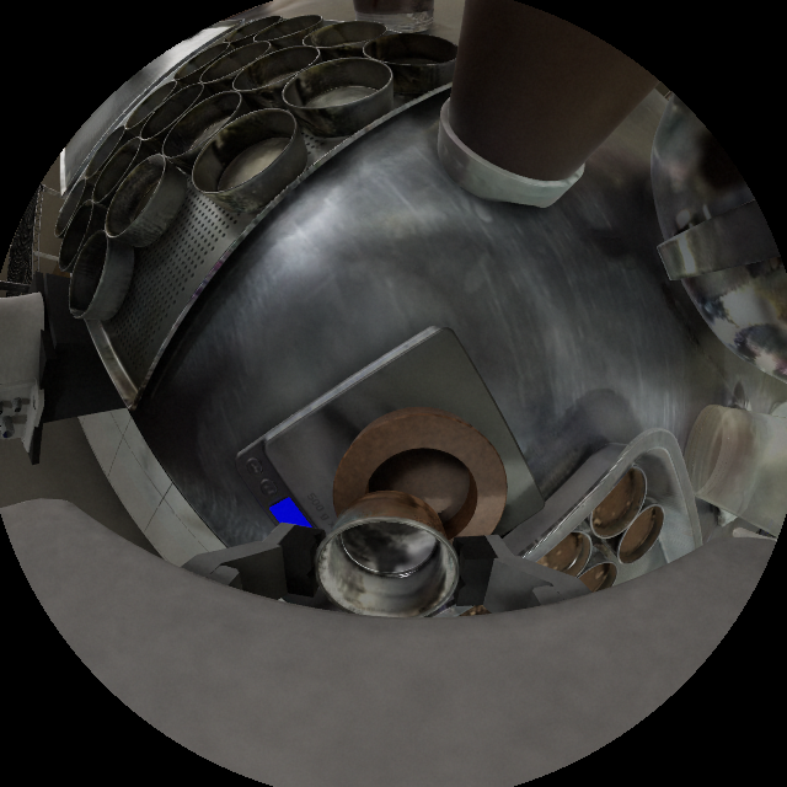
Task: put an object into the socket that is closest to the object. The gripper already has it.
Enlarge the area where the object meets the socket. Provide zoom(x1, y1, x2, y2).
zoom(260, 340, 560, 640)
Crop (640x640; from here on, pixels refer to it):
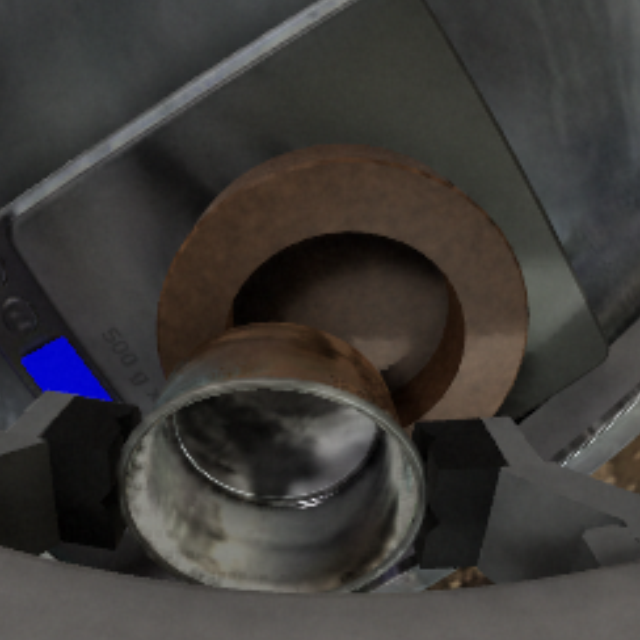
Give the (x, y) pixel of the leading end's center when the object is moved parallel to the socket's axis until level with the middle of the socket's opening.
[278, 395]
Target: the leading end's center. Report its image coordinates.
[276, 420]
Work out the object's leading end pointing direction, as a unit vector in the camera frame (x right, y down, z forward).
[0.02, -0.07, 1.00]
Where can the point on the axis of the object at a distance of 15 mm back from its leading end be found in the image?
[272, 473]
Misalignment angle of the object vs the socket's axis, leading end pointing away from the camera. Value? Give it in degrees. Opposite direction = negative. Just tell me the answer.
1
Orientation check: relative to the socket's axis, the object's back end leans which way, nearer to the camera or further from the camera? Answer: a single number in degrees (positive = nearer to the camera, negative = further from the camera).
1
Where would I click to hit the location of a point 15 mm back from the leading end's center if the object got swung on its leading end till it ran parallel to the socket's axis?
[271, 474]
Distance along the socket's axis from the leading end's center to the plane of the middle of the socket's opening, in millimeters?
8.5 mm
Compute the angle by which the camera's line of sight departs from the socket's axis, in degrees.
27
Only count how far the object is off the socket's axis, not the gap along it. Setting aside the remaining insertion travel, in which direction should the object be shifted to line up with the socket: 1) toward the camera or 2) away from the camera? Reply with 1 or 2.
1
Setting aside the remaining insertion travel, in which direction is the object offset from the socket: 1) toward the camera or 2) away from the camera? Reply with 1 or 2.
2
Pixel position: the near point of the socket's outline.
[345, 231]
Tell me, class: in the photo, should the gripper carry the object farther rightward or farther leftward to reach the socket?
It should carry it farther rightward.
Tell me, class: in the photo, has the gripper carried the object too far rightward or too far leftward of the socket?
It has carried it too far leftward.
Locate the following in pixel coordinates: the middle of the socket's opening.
[345, 347]
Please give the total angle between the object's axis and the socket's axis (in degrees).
1
